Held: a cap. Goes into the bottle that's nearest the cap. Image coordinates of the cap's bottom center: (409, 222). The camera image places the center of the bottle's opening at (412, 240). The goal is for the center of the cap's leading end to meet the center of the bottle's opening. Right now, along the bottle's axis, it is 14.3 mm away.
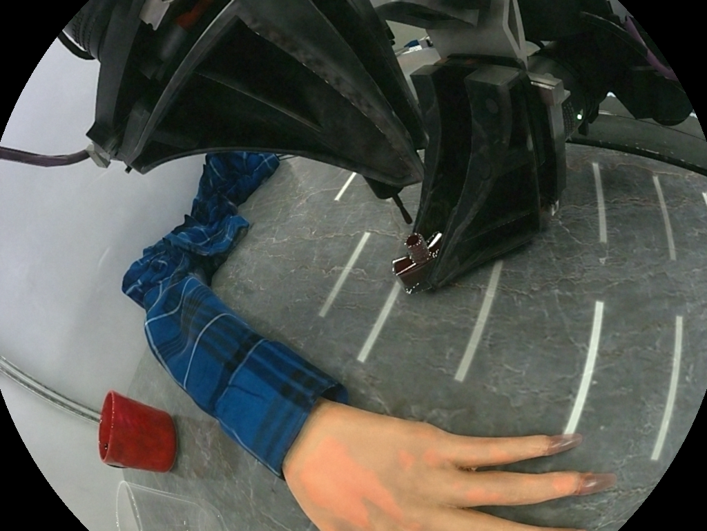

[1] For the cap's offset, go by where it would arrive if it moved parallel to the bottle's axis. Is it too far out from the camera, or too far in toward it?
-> Too far in toward the camera, 1.3 mm.
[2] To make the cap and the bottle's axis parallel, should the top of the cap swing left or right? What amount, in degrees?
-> Right, 1°
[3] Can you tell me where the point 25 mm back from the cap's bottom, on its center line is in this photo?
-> (389, 187)
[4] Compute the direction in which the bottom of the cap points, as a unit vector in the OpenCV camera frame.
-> [0.50, 0.51, 0.69]
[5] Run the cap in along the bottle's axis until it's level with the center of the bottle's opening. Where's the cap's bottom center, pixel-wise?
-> (418, 239)
